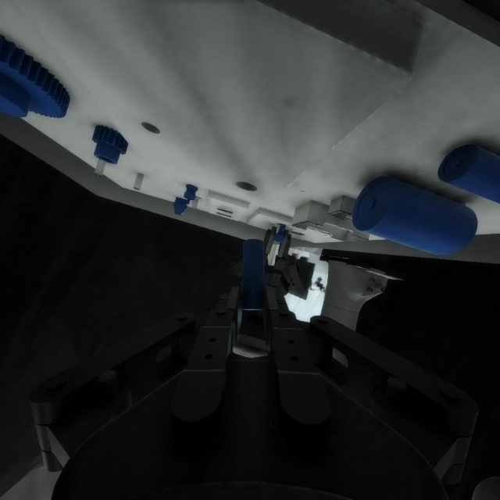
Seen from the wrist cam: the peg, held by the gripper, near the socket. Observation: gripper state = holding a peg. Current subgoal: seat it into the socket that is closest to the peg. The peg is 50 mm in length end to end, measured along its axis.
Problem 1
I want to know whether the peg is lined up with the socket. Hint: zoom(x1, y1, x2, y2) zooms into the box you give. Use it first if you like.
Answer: zoom(190, 160, 390, 360)
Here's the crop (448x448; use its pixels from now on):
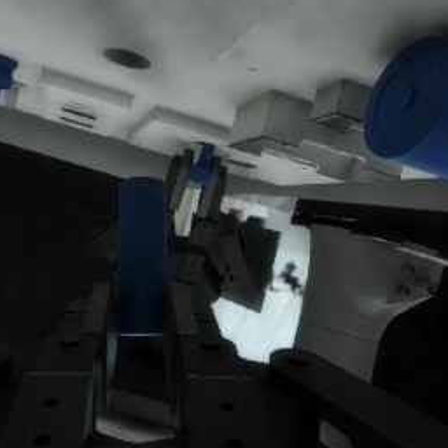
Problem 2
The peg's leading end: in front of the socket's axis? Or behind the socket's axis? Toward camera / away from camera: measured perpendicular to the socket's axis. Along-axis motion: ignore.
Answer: Behind
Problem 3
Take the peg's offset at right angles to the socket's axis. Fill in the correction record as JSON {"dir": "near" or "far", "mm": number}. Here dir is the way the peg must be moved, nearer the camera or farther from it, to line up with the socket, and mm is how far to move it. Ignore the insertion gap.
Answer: {"dir": "near", "mm": 3.2}
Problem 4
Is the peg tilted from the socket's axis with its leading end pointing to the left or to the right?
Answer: Left
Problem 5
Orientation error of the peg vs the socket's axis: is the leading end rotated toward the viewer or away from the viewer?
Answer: Away
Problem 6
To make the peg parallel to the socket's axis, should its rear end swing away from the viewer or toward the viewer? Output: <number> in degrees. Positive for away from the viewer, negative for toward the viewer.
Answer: 15.4
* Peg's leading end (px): [142, 183]
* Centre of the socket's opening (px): [126, 59]
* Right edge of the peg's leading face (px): [165, 184]
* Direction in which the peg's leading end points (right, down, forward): [0.01, -0.96, 0.28]
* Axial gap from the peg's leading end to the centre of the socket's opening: 39.1 mm
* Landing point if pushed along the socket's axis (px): [171, 74]
